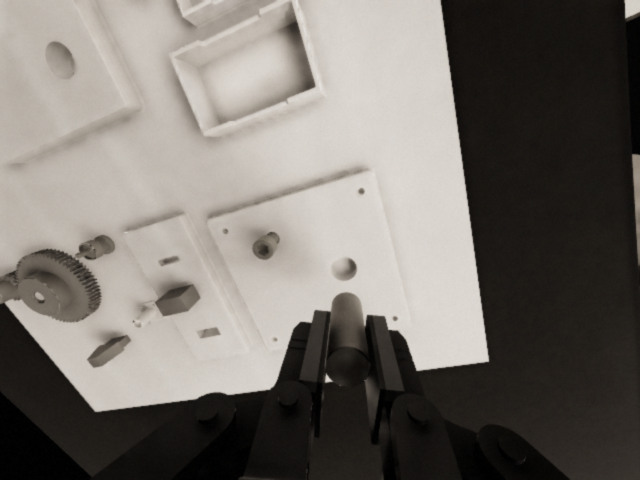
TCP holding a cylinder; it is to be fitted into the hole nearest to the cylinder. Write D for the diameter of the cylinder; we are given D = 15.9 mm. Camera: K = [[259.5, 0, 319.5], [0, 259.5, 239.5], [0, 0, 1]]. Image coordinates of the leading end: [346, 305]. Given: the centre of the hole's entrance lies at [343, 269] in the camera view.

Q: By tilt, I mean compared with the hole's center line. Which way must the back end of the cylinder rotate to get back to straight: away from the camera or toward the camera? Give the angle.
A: Away from the camera, 10.4°
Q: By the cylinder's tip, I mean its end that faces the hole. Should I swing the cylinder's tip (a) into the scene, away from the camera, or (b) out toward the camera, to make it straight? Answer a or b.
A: b
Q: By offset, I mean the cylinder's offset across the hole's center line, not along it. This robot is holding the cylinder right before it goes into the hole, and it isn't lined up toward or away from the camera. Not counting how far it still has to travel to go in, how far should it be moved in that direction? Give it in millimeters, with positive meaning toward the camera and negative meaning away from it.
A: +4.4 mm
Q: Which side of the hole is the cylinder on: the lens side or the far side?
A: the far side
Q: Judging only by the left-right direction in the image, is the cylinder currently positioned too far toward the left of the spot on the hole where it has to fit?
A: No
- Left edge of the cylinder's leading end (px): [331, 304]
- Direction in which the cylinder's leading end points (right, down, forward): [0.09, -0.19, 0.98]
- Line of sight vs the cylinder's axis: 25.2°
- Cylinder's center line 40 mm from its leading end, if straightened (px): [343, 367]
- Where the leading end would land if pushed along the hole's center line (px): [348, 275]
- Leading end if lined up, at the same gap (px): [340, 298]
